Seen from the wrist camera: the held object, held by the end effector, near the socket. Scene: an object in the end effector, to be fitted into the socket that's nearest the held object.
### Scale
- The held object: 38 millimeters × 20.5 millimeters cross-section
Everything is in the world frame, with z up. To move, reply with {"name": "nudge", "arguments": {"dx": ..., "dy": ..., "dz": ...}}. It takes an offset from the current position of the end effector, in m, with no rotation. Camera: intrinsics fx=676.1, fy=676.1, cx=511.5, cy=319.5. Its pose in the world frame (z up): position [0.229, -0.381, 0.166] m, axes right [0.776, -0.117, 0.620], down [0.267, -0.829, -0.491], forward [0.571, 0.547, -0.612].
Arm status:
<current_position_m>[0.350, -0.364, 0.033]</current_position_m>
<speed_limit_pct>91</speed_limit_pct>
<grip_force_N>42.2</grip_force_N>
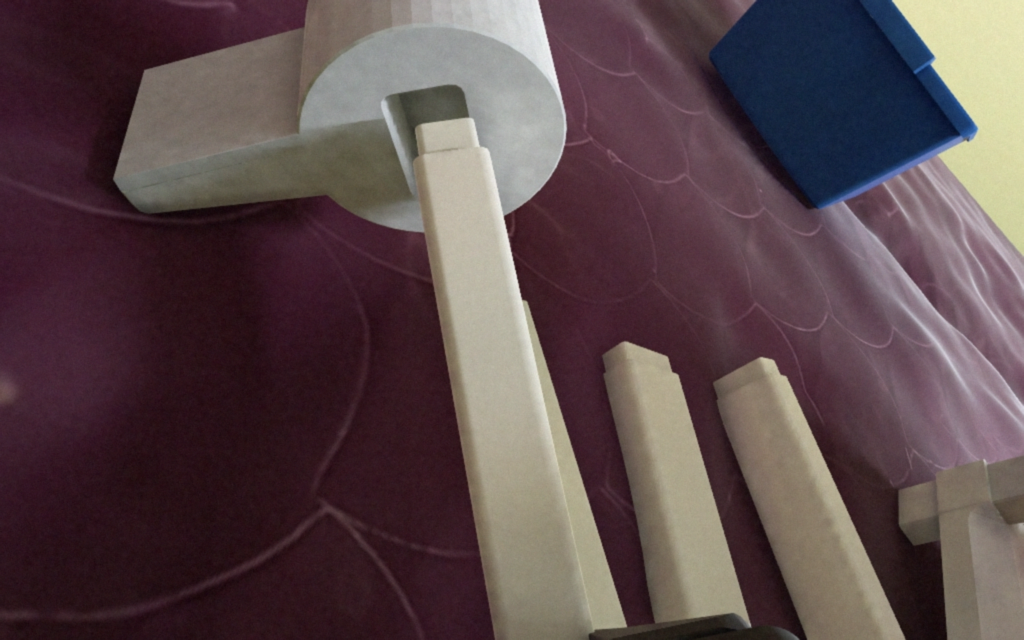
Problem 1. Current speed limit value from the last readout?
91%
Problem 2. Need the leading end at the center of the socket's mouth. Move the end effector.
{"name": "nudge", "arguments": {"dx": -0.002, "dy": 0.005, "dz": -0.002}}
